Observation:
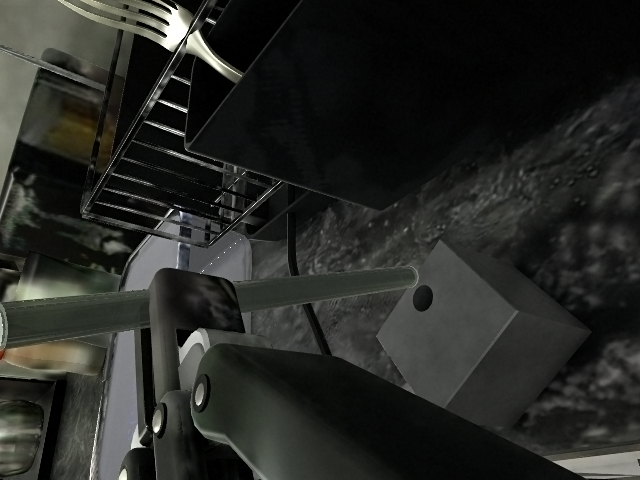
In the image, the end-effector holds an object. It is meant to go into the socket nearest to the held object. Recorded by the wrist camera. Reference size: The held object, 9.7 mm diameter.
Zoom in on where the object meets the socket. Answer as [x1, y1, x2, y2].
[320, 190, 470, 340]
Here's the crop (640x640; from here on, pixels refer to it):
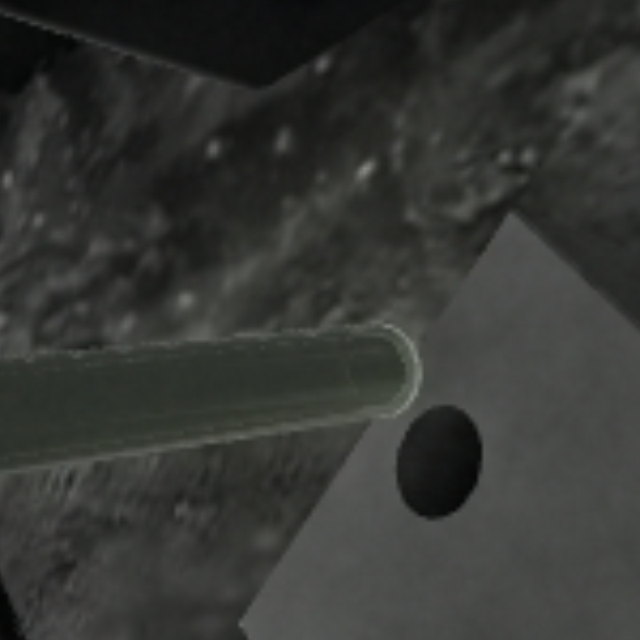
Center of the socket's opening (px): (438, 461)
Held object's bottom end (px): (379, 370)
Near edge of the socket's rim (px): (479, 474)
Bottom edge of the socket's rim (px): (423, 517)
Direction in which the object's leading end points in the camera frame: [0.66, -0.01, 0.75]
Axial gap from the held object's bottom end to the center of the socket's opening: 11 mm
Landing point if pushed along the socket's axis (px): (450, 390)
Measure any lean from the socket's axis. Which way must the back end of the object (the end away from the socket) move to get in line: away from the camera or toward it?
Away from the camera
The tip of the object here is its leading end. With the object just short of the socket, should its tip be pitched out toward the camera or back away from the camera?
Out toward the camera
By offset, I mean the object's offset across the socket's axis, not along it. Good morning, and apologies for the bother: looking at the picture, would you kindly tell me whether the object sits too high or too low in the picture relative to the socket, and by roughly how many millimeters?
Too high, by 8 mm
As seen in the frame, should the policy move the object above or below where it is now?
Below
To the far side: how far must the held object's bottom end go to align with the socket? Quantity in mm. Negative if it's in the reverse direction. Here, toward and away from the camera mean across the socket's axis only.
-1
